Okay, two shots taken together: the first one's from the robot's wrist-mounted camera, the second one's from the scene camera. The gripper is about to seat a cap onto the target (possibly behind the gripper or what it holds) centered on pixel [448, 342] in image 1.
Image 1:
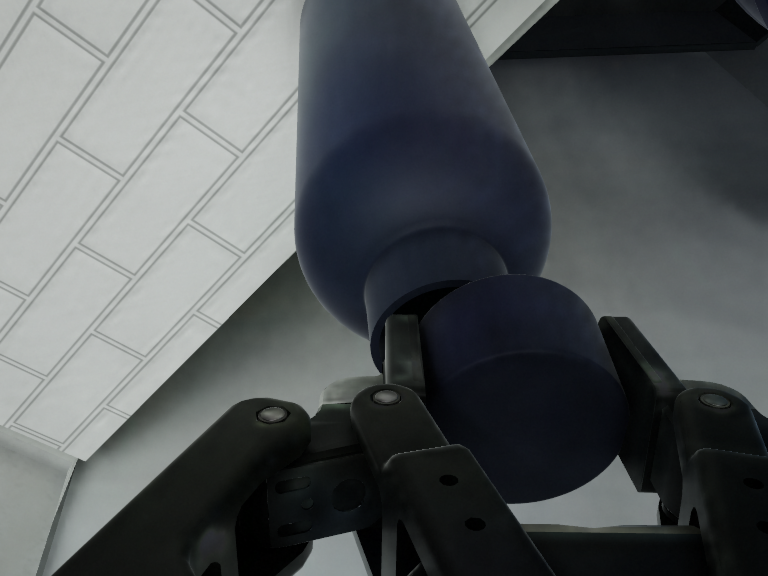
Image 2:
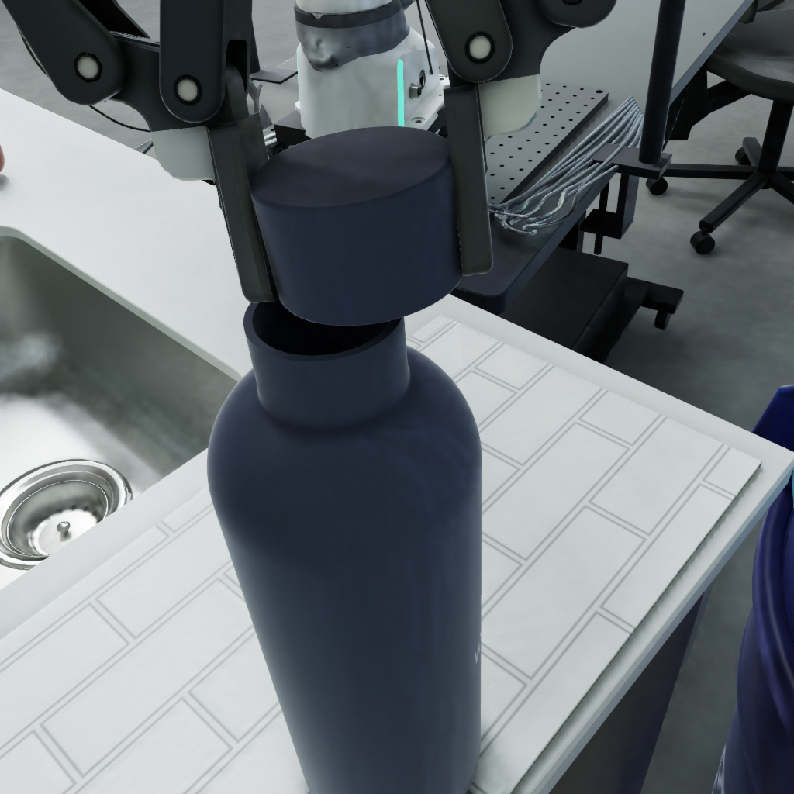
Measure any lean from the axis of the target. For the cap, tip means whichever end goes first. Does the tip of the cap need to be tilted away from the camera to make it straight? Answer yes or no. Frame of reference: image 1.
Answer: no

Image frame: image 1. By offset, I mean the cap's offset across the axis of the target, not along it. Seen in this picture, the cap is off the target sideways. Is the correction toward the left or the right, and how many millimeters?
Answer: Toward the left, 12.0 mm

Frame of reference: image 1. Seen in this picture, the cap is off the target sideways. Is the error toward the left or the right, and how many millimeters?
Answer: Toward the right, 12.0 mm

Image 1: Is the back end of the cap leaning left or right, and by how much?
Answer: Left, 3°
